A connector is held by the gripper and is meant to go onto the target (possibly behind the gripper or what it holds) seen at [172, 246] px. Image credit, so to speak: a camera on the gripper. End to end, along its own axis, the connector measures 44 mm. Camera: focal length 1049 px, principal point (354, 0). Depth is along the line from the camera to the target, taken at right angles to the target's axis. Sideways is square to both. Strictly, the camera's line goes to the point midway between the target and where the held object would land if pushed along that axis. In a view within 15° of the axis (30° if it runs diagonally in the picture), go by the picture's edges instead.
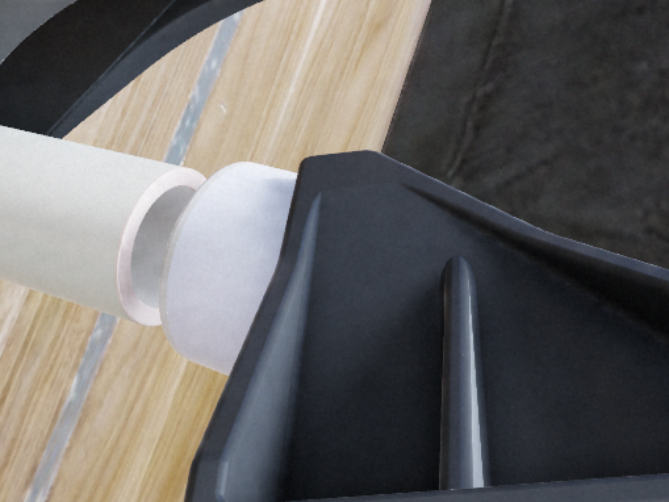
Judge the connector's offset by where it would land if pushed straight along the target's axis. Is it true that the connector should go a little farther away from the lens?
No
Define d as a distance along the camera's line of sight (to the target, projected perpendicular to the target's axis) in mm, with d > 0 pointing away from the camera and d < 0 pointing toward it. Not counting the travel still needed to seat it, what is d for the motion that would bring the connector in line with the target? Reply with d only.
-3.4
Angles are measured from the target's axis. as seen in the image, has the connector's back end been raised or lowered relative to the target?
it's been lowered.
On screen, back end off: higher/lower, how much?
Lower, 2°
